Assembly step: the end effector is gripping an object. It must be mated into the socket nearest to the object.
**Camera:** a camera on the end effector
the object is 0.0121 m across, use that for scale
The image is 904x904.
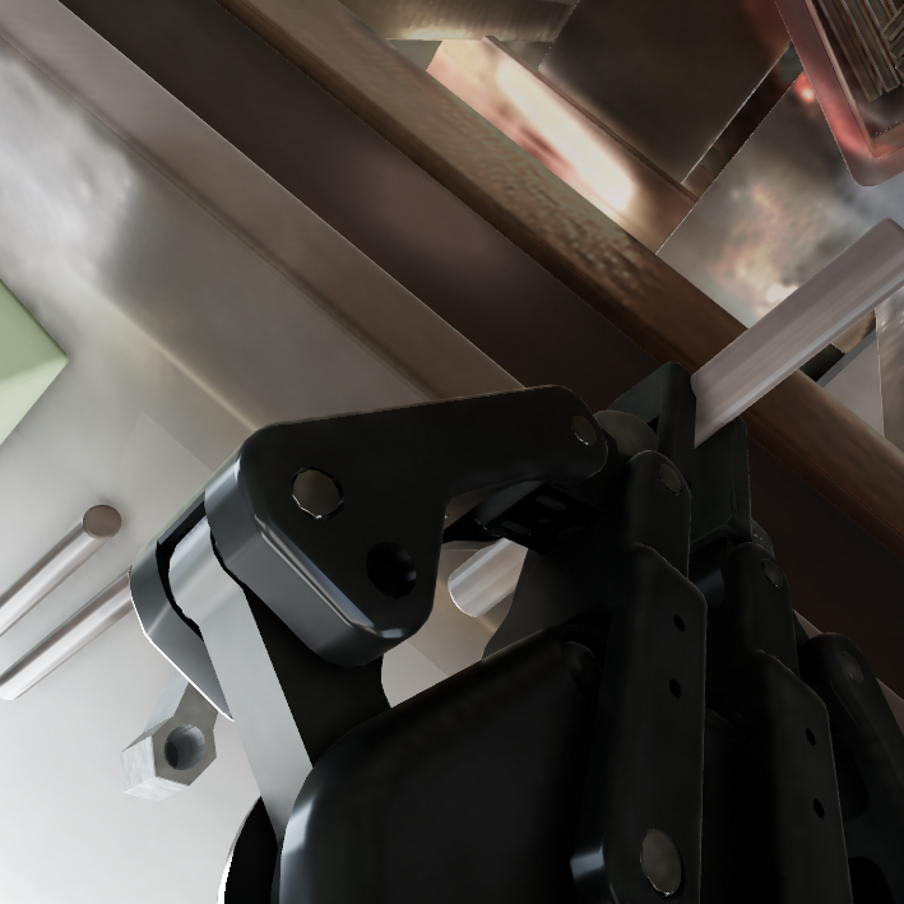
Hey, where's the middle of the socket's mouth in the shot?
(184, 746)
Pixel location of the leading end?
(465, 594)
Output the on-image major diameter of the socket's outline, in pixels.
47 px
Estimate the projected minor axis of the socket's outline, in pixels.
39 px
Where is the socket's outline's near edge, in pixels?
(165, 757)
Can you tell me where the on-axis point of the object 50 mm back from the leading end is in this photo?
(617, 472)
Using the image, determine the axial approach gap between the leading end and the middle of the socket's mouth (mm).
126.2 mm
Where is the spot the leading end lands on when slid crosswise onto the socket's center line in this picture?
(445, 610)
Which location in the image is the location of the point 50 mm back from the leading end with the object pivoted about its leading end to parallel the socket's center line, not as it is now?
(624, 511)
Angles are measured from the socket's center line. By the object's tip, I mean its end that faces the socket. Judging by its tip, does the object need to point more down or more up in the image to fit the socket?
up
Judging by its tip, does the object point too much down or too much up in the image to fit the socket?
down
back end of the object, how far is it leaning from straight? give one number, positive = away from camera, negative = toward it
+8°
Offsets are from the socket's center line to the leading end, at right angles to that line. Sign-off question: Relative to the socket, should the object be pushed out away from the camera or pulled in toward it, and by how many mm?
In toward the camera, 7.9 mm
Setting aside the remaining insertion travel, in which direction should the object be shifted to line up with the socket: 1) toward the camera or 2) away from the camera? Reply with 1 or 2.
1
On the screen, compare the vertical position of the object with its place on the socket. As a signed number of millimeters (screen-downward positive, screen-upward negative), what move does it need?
+1.0 mm
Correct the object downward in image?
Yes
